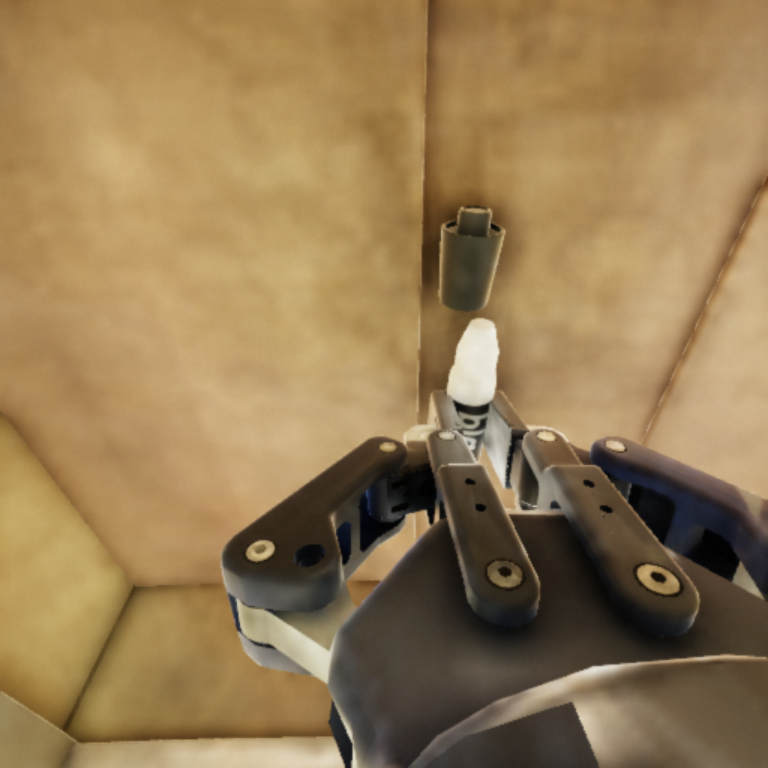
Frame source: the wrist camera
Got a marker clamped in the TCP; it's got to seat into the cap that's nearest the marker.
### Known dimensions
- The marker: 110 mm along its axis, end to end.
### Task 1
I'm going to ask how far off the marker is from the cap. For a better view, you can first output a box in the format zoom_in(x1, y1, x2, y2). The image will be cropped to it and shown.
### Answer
zoom_in(400, 240, 560, 400)
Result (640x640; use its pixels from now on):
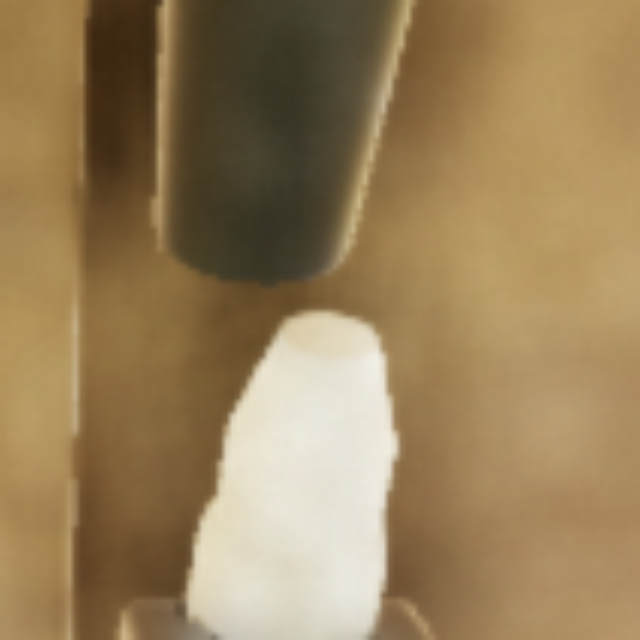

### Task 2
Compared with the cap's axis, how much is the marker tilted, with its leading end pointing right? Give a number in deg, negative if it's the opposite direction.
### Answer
0

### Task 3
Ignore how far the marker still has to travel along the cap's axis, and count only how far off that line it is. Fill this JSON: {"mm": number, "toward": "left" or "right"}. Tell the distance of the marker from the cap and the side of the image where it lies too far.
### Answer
{"mm": 7.4, "toward": "right"}

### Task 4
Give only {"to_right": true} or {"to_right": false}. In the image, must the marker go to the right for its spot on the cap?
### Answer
{"to_right": false}

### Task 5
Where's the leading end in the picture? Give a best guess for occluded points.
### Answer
(329,335)

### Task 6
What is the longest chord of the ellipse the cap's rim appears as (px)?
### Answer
186 px

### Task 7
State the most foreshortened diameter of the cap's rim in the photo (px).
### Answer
78 px

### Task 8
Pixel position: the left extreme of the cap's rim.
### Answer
(159,228)

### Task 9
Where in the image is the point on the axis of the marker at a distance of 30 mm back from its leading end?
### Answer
(279,614)

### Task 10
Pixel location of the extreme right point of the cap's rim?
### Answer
(344,250)

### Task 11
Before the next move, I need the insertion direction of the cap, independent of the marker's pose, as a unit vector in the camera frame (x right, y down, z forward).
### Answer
[0.02, -0.80, -0.60]

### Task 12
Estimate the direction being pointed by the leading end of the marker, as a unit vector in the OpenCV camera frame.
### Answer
[0.02, -0.80, -0.61]

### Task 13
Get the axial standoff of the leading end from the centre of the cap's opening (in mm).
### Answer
8.9 mm

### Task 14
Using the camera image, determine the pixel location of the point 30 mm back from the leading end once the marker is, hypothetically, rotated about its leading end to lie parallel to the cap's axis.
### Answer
(279,616)

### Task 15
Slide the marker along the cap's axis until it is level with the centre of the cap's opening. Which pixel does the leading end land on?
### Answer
(347,238)
